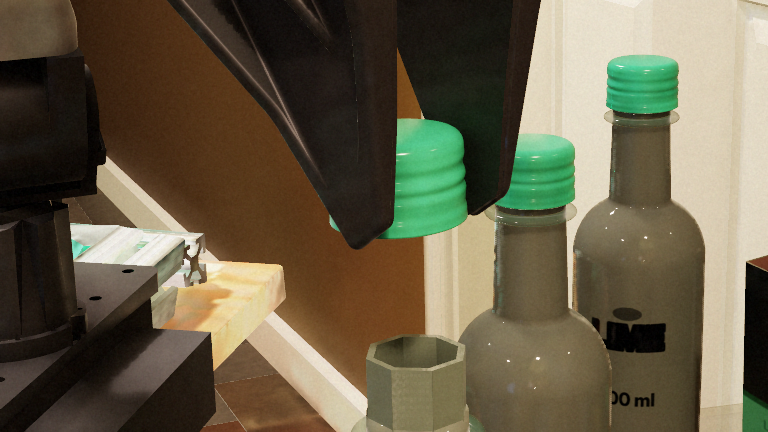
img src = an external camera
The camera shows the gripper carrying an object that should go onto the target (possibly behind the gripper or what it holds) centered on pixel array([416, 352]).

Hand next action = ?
Shift the object 3 mm right and 8 mm farther from the camera. Then push it straight on.
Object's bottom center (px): (398, 219)
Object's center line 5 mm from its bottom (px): (397, 193)
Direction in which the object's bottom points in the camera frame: [0.05, 0.96, 0.28]
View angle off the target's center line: 68°
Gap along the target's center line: 30 mm
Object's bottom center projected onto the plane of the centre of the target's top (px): (402, 368)
